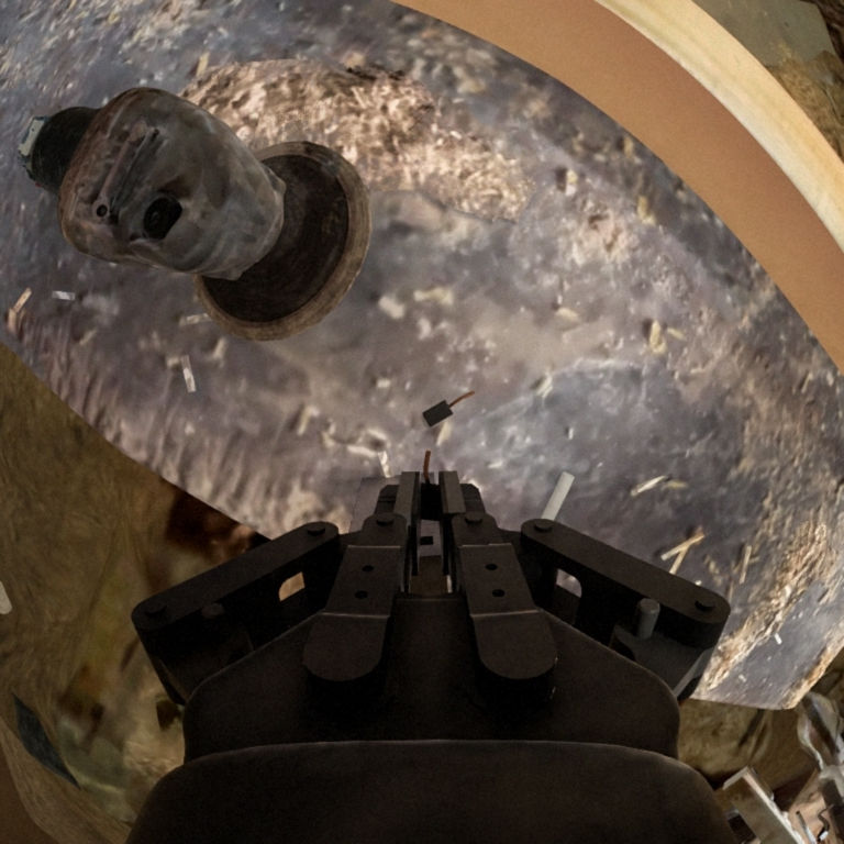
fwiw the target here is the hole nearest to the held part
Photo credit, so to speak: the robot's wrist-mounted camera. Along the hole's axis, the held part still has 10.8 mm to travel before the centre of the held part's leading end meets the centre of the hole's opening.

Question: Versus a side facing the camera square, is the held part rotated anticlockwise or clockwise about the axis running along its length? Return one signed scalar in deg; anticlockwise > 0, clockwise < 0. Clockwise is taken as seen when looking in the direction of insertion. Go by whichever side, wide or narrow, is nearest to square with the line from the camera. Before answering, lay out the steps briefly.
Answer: Across its leading end, its midline runs from (419, 515) to (439, 518)
Square to the camera, that would run from (419, 517) to (440, 516)
So it's rolled about 12° clockwise
Final answer: -12
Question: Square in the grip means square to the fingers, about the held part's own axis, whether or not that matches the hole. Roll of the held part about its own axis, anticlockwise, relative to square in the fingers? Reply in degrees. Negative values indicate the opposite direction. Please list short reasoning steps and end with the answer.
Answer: Across its leading end, its midline runs from (419, 515) to (439, 518)
Square in the fingers, that would run from (419, 517) to (440, 516)
So it's rolled about 12° clockwise
Final answer: -12
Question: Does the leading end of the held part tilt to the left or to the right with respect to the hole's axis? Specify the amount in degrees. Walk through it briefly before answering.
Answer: Leading end at (429, 516)
20 mm back along its center line: (429, 472)
If it were straight, that would be at (425, 469)
The difference has a component of 3.1 px to the right
At about 2.73 px/mm, that's 3.1 / 2.73 = 1.1 mm
Its tail end leans asin(1.1 / 20) = 3° that way, so its leading end points to the left
Final answer: Left, 3°
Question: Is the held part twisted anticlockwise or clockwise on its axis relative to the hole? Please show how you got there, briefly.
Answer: Across its leading end, its midline runs from (419, 515) to (439, 518)
Matched to the hole, that would run from (419, 517) to (440, 516)
So it's rolled about 15° clockwise
Final answer: Clockwise
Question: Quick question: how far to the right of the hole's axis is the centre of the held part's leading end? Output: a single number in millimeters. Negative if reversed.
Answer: 4.3
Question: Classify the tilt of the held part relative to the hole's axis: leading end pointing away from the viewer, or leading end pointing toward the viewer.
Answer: Away
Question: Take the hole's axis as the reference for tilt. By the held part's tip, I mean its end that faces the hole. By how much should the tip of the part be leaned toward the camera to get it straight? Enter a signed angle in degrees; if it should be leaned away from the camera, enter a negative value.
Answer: 8°
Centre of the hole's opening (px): (421, 541)
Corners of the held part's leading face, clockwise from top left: (421, 512), (441, 514), (438, 521), (418, 519)
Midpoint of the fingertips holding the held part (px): (429, 503)
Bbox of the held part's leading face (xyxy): [418, 512, 441, 521]
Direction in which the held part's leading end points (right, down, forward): [0.02, 0.91, 0.41]
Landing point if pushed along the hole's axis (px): (431, 540)
